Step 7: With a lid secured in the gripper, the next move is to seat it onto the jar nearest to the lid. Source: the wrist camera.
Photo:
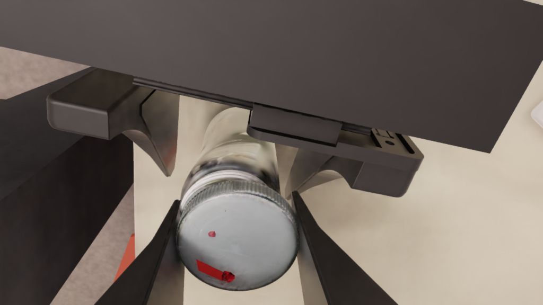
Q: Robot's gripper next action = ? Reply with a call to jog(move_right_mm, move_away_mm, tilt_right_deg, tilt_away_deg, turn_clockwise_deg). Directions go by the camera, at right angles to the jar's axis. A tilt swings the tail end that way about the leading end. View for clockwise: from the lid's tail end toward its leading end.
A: jog(-4.9, -0.9, 0, -2, 0)
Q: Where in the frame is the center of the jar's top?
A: (229, 223)
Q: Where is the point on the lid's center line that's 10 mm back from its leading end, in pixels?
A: (238, 245)
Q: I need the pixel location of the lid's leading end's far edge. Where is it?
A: (234, 276)
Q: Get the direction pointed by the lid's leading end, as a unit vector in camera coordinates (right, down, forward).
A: [-0.03, -0.41, 0.91]
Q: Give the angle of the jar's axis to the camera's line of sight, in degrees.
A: 33.7°
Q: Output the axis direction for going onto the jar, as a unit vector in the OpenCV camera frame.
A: [-0.04, -0.38, 0.92]
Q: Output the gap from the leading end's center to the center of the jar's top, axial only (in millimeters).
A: 3.8 mm
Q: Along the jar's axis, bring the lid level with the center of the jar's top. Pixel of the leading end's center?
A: (239, 226)
